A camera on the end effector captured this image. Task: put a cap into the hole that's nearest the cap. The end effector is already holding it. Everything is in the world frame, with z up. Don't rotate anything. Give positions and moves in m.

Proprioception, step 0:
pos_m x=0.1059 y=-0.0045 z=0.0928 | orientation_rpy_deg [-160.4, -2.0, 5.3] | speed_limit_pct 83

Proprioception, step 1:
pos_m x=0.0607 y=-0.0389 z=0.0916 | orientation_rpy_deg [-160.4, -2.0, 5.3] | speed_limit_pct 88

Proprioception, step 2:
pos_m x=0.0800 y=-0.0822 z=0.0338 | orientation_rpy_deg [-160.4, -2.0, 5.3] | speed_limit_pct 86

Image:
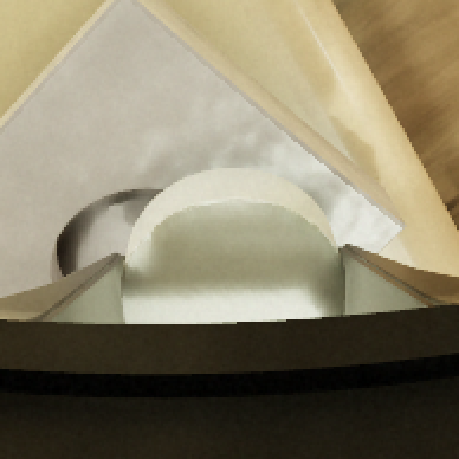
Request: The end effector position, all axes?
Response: x=0.0800 y=-0.0822 z=0.0338

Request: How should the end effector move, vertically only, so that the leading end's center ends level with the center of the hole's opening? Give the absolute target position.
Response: x=0.0800 y=-0.0822 z=0.0255

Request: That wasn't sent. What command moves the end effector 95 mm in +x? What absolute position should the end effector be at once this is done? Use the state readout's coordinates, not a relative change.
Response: x=0.1750 y=-0.0822 z=0.0338
